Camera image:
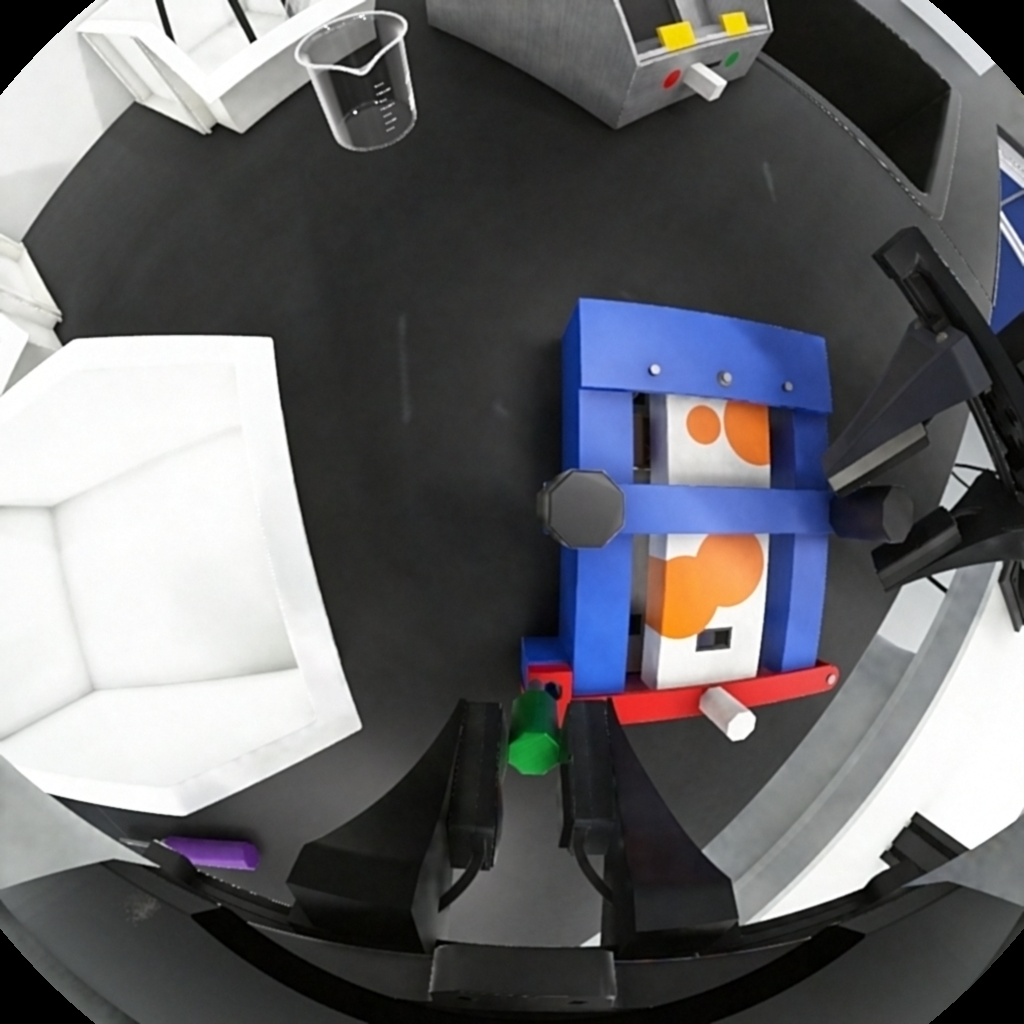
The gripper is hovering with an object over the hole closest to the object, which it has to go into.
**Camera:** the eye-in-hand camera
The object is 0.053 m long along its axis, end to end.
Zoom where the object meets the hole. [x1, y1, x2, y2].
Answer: [480, 630, 580, 730]
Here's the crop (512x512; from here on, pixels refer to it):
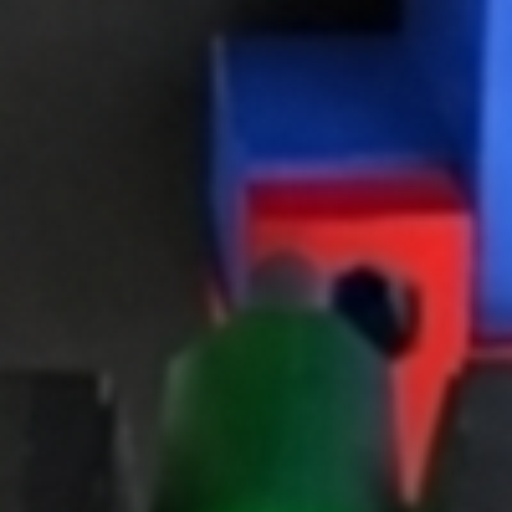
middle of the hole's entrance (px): [360, 318]
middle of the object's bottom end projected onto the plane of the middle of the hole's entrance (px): [285, 258]
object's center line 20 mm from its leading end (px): [283, 376]
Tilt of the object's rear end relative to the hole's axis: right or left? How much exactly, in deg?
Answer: 6° left
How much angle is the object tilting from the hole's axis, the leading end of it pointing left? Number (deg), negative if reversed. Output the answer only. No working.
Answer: -6
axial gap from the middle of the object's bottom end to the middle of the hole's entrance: 0.6 mm
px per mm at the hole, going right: 13.6
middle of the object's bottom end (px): [286, 261]
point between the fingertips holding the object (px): [274, 466]
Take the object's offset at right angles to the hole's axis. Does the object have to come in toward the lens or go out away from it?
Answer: out
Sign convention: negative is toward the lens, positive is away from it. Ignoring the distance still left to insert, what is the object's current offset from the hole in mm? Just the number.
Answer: -6.4
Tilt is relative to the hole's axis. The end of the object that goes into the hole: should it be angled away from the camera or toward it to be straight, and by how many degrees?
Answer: Toward the camera, 2°
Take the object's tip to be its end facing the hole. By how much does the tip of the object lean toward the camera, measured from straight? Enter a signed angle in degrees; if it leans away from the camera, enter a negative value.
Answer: -2°
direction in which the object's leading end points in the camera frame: [0.06, -0.02, 1.00]
